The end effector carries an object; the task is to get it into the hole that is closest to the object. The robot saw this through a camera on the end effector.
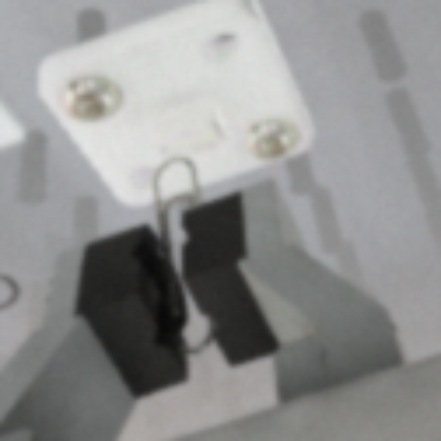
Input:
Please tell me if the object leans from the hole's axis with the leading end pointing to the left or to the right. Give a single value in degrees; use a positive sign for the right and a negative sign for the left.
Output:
-1
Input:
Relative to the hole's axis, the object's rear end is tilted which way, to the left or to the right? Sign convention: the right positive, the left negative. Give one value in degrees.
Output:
1
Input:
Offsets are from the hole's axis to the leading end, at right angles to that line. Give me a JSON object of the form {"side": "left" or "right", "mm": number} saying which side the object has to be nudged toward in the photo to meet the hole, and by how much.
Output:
{"side": "right", "mm": 3.3}
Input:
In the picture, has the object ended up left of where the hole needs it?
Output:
Yes
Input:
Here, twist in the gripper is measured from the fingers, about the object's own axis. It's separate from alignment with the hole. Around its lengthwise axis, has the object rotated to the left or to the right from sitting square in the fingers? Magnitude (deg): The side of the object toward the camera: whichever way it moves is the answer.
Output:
Can't tell exactly from this view: somewhere between 10° left and 19° right. A closer look or another angle would help.
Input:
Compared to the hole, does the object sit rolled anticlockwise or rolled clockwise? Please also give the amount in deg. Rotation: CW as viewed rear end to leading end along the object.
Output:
Hard to tell from this view: probably between 4° clockwise and 24° anticlockwise. I'd look again from closer, or from another side.
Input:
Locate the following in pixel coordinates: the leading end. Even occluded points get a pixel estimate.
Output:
x=172, y=158
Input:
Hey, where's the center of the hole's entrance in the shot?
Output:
x=189, y=143
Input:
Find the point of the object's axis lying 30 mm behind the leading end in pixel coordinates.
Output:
x=195, y=322
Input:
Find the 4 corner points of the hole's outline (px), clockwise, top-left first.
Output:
x=161, y=148, x=213, y=130, x=217, y=138, x=166, y=156
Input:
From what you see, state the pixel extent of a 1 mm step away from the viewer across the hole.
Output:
3.8
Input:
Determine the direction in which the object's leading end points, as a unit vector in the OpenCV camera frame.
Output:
[-0.16, -0.65, 0.75]
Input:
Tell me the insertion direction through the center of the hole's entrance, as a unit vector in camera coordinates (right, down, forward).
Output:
[-0.13, -0.63, 0.76]
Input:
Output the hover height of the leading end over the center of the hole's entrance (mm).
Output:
2.5 mm
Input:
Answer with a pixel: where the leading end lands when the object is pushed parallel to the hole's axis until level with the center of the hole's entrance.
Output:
x=170, y=147
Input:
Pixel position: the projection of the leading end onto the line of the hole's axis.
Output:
x=191, y=154
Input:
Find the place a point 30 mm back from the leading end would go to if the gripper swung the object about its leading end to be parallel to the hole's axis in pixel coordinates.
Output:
x=189, y=320
